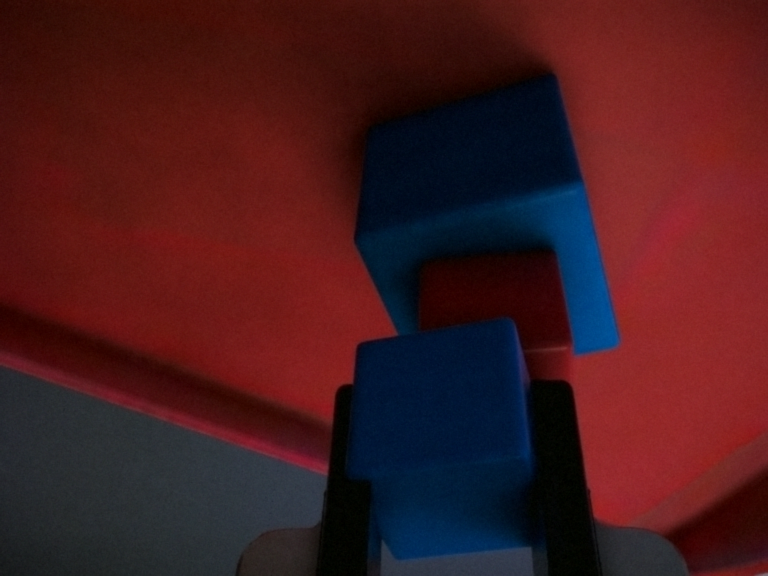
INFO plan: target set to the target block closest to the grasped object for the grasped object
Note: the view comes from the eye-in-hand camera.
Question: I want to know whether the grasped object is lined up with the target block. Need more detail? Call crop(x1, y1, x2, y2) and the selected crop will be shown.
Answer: crop(210, 166, 620, 576)
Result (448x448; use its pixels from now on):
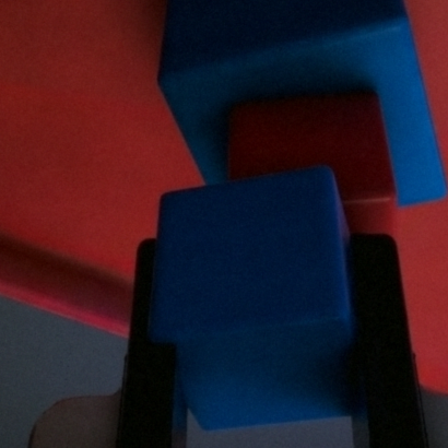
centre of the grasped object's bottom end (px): (263, 230)
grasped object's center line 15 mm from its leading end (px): (264, 302)
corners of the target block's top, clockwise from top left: (226, 205), (398, 193), (397, 301), (244, 309)
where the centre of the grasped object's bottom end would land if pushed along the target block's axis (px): (262, 223)
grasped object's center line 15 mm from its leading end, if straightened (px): (264, 299)
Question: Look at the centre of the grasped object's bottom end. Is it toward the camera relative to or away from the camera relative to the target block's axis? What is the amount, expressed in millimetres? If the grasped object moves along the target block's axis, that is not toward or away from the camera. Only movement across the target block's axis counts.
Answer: 9.1 mm toward
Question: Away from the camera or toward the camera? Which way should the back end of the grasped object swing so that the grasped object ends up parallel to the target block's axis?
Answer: toward
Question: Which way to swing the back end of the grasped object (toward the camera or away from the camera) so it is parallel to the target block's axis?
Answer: toward
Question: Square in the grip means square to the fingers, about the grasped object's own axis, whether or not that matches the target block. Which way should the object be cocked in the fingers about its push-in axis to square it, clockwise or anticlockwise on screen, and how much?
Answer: clockwise, 13°
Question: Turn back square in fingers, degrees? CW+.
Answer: +13°
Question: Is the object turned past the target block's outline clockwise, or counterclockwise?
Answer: counterclockwise
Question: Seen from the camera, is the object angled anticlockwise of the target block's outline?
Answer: Yes
